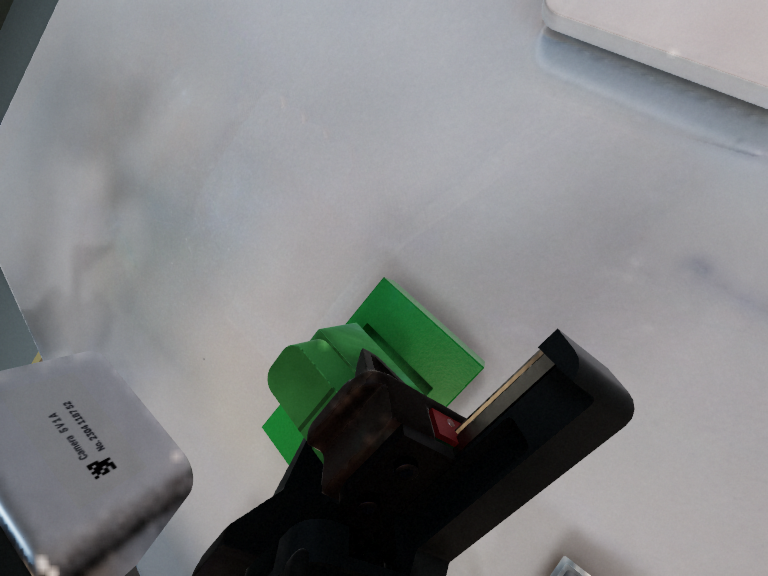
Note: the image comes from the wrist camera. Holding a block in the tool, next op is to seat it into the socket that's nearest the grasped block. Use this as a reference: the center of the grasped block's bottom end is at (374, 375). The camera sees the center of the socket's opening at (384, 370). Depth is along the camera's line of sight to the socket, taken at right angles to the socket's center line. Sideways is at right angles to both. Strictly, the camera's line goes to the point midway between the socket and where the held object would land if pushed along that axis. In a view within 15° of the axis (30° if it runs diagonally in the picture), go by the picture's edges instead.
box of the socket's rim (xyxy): [340, 322, 433, 422]
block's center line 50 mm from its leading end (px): (325, 404)
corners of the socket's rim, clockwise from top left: (367, 322), (433, 388), (402, 422), (340, 354)
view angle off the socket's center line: 23°
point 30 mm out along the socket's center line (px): (366, 380)
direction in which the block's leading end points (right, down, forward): [0.41, 0.02, 0.91]
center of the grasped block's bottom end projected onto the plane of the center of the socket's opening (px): (388, 368)

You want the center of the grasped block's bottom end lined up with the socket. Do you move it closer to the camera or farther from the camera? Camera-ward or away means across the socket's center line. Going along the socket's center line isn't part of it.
farther

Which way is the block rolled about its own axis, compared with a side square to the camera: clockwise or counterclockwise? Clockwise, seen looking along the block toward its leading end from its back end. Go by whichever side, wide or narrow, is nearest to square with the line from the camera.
counterclockwise

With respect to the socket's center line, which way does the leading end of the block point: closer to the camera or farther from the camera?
closer

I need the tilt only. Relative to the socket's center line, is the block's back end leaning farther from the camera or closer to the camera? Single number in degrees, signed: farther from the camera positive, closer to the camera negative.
+5

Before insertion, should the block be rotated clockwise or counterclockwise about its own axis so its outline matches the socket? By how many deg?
counterclockwise, 1°
